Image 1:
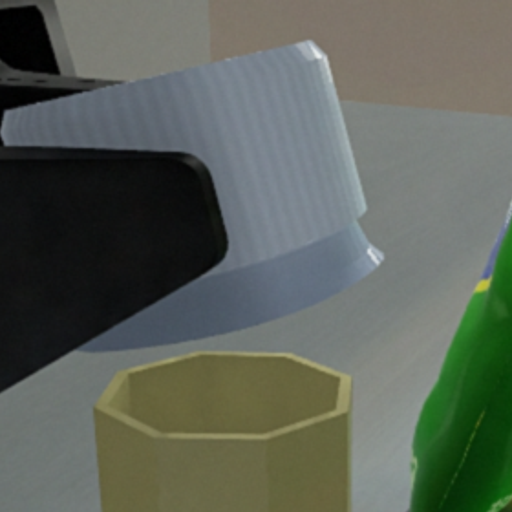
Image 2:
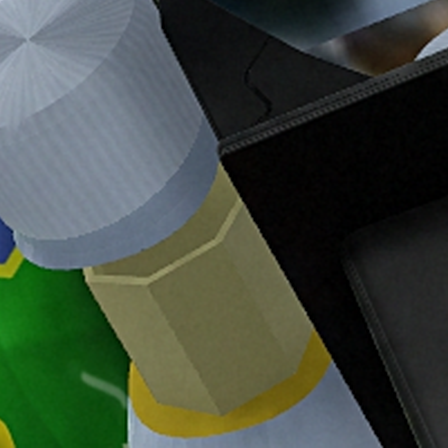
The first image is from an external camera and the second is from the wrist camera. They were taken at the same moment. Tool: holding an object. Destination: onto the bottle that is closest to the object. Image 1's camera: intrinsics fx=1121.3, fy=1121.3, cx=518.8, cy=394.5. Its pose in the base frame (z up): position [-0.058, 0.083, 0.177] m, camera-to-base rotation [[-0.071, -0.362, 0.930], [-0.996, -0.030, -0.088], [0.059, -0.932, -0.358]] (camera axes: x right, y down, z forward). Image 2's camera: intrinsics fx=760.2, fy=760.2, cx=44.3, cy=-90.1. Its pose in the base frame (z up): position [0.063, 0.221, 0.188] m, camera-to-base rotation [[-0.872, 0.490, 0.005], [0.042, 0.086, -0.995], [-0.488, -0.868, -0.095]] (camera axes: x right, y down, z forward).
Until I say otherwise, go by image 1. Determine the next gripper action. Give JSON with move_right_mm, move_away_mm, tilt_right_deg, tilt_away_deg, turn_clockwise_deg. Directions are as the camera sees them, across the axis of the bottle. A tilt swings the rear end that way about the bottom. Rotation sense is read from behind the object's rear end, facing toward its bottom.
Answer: {"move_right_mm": -0.7, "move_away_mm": -2.6, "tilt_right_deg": 15, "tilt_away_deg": -5, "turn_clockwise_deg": 0}
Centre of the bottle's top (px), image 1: (229,390)
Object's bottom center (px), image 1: (232,296)
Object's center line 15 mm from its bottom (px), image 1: (193,173)
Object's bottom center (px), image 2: (112,162)
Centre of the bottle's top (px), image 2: (160,214)
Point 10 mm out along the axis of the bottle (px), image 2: (130,161)
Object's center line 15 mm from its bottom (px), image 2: (65,95)
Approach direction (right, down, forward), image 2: [0.49, 0.87, 0.10]
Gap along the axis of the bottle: 11.2 mm
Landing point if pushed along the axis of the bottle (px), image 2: (146,221)
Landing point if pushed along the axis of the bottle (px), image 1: (235,383)
